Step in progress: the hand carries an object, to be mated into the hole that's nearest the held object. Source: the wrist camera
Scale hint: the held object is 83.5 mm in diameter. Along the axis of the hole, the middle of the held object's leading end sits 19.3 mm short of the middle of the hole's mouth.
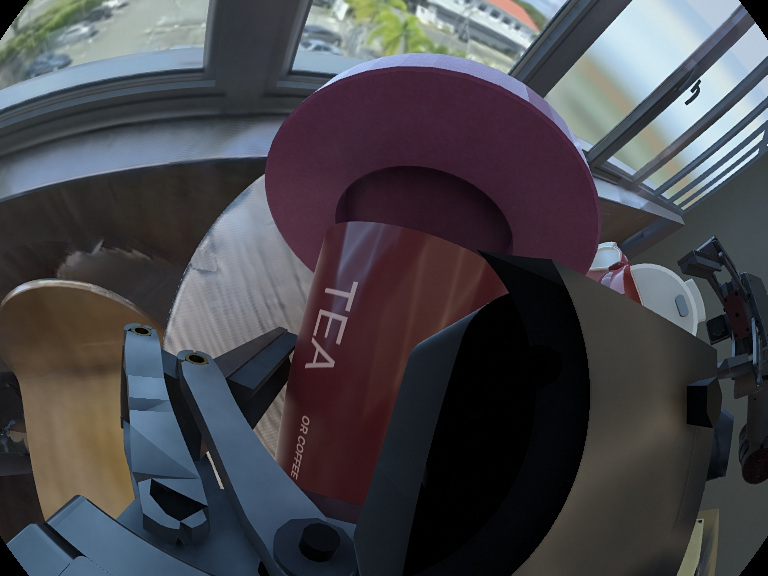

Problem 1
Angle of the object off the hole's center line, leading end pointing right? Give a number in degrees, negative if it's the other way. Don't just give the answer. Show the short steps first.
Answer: Leading end at (417, 267)
50 mm back along its center line: (380, 379)
If it were straight, that would be at (385, 376)
The difference has a component of 3.0 px left
At about 2.6 px/mm, that's 3.0 / 2.6 = 1.2 mm
Its tail end leans asin(1.2 / 50) = 1° that way, so its leading end points right
Answer: 1
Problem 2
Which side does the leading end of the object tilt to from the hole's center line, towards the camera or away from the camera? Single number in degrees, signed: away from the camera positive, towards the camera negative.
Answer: -22
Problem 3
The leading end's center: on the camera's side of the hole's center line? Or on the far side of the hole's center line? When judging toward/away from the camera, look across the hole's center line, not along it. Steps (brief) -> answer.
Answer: Leading end at (417, 267), hole at (420, 243)
Gap along the axis ≈ 19.3 mm
Pushed straight in, it lands at (426, 236)
Its miss has a component of 8.0 px towards the camera
Scale that way ≈ 1.41 px/mm
Offset = 8.0 / 1.41 = 5.7 mm
Answer: camera's side
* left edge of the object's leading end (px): (327, 240)
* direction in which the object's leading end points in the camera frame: [0.31, -0.93, 0.18]
